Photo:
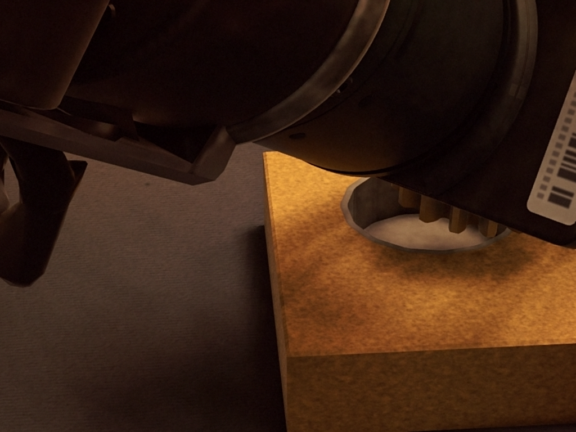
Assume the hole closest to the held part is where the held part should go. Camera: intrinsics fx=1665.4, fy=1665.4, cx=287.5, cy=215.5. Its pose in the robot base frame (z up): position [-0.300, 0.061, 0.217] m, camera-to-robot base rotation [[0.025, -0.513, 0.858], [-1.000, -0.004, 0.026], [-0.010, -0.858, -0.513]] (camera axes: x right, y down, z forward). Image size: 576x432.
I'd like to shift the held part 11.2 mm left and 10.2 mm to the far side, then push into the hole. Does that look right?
Not yet. Swing the held part's rear end 3 degrees left, pivoting on its leading end. Then make that move, and guide it straight in.
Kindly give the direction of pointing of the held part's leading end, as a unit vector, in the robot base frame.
[0.03, 0.06, -1.00]
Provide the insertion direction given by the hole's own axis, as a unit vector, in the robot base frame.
[0.00, 0.00, -1.00]
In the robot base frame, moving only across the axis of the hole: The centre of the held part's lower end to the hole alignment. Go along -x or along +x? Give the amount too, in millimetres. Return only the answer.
11.1 mm +x
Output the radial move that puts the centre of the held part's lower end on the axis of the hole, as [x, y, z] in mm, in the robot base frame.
[11.1, 10.3, 0.0]
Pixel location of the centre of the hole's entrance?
(431, 206)
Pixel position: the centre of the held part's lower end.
(475, 191)
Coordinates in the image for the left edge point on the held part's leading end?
(391, 183)
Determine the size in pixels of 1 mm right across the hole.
3.8
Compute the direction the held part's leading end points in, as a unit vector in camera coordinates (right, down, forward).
[-0.05, 0.84, 0.54]
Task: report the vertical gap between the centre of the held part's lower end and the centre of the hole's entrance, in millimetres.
10.9
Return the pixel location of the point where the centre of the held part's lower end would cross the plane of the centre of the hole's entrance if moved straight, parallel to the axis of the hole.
(473, 228)
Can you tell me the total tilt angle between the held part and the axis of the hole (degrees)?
4
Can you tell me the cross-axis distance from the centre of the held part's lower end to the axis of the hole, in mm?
15.1
